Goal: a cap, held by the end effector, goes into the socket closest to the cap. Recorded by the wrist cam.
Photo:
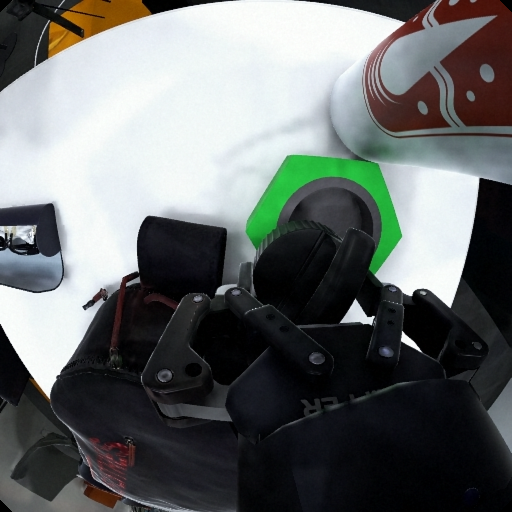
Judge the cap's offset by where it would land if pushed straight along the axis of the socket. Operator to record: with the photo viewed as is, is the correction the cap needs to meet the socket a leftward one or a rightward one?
Rightward

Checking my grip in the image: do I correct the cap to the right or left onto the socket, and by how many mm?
Right, 25 mm

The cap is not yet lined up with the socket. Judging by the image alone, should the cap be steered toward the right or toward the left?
Toward the right

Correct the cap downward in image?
No
